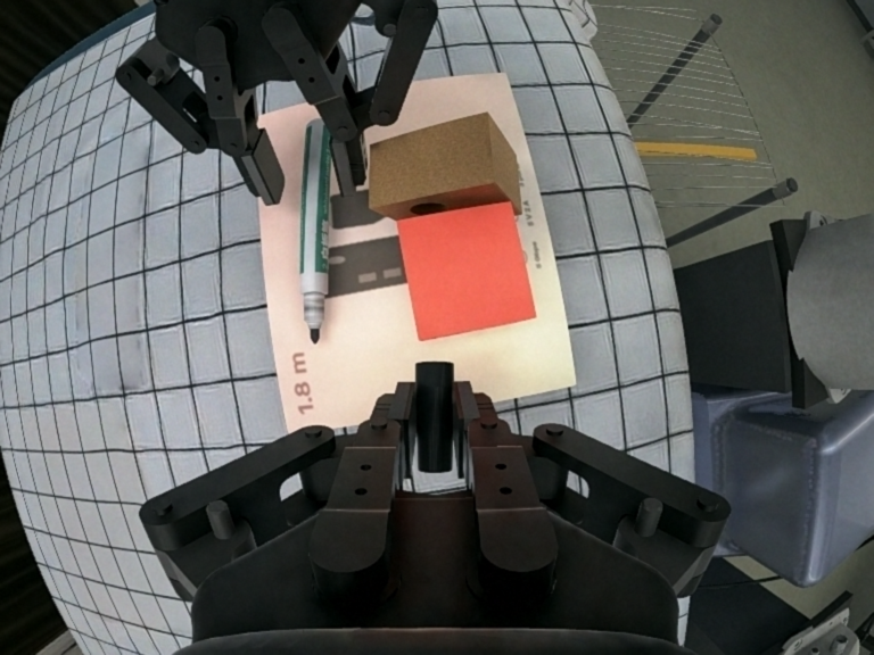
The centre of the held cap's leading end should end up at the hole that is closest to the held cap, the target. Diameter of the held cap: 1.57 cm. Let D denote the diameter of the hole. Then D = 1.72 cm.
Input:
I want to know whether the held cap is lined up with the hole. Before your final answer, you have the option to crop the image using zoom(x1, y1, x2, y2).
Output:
zoom(280, 110, 660, 490)
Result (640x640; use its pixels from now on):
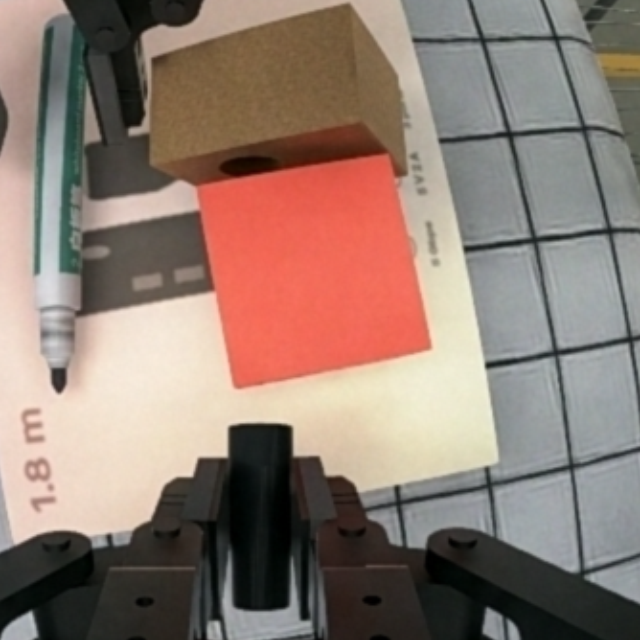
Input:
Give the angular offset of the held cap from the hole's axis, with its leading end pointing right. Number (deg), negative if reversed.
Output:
1.8
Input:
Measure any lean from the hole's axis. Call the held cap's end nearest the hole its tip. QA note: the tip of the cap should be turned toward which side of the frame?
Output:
Left
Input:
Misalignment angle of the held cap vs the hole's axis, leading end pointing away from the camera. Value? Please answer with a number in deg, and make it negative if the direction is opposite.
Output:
9.9
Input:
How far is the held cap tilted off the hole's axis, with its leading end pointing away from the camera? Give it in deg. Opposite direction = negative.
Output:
9.9
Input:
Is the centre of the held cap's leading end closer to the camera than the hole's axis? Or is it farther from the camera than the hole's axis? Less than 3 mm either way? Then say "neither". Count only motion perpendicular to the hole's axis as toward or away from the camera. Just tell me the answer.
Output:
Closer
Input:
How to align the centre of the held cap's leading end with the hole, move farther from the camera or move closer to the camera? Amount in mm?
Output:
9.7 mm farther
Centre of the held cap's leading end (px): (260, 426)
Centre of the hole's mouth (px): (251, 167)
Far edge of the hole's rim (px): (251, 177)
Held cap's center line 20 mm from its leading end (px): (260, 510)
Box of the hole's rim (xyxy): [218, 155, 283, 177]
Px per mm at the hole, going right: 3.8
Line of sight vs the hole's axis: 70.7 deg
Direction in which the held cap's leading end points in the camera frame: [-0.01, -0.98, 0.21]
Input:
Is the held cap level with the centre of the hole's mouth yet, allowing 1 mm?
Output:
No
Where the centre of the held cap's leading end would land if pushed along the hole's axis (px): (250, 154)
